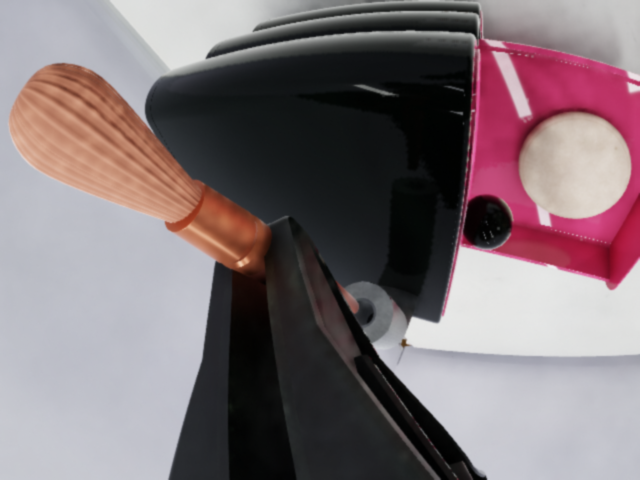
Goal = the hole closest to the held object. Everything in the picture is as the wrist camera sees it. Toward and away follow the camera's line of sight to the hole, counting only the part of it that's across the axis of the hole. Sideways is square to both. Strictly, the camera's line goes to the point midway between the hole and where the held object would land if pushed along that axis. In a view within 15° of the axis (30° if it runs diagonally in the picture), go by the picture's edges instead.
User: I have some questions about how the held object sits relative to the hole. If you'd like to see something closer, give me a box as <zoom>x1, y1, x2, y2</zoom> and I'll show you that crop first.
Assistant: <zoom>310, 250, 410, 350</zoom>
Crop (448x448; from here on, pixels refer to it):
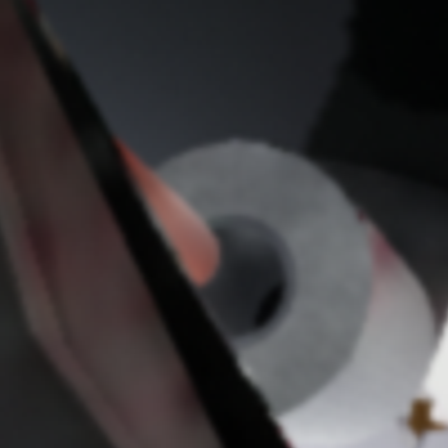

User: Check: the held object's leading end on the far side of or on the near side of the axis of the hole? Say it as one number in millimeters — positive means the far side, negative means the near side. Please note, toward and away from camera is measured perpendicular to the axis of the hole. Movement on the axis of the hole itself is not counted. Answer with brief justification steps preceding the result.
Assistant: Leading end at (190, 257), hole at (228, 282)
Gap along the axis ≈ 9.5 mm
Pushed straight in, it lands at (216, 273)
Its miss has a component of 15.3 px to the far side
Scale that way ≈ 9.61 px/mm
Offset = 15.3 / 9.61 = 1.6 mm
Answer: 1.6
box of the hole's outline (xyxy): [173, 226, 285, 339]
